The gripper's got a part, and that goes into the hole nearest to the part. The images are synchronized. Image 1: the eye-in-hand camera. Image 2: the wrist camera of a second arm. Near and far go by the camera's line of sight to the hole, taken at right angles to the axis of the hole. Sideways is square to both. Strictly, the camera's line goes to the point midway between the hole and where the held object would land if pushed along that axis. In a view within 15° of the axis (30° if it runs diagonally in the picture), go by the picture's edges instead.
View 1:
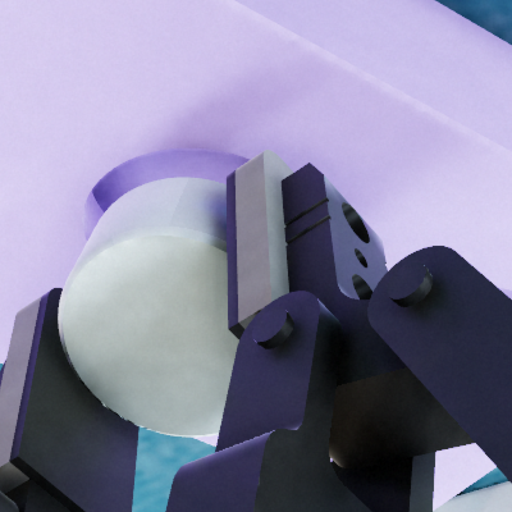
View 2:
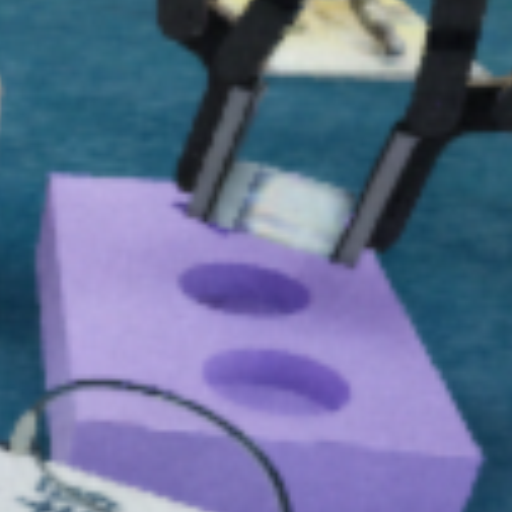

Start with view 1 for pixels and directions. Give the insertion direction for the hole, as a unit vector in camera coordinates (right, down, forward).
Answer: [0.00, -0.69, 0.72]

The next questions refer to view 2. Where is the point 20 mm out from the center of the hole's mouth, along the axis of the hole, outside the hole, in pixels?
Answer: [260, 223]

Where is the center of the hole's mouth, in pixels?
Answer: [243, 289]

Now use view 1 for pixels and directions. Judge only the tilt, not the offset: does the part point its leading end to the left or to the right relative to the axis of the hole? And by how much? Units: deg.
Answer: 8.7° right

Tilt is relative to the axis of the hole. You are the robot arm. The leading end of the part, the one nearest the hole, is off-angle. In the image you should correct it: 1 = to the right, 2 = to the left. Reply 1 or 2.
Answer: 2

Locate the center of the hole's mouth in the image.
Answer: [196, 229]

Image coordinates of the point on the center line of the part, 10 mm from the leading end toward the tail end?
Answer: [184, 310]

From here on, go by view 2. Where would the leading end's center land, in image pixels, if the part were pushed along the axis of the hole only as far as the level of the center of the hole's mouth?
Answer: [256, 287]

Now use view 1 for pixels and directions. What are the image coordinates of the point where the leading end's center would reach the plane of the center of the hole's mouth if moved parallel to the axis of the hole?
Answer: [199, 211]

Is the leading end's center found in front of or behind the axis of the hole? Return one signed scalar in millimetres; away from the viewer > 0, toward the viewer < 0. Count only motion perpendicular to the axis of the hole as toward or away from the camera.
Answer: -4

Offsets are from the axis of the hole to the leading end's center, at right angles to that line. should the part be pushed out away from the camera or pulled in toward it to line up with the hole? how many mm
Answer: pushed out away from the camera, 4 mm

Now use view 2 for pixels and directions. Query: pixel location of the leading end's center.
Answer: [268, 240]

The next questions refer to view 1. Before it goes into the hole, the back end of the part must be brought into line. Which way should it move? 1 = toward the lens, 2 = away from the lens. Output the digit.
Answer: 2

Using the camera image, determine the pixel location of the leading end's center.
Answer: [196, 279]

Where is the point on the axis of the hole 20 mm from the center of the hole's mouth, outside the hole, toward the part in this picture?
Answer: [192, 325]

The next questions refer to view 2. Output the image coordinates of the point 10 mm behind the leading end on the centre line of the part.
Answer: [283, 206]
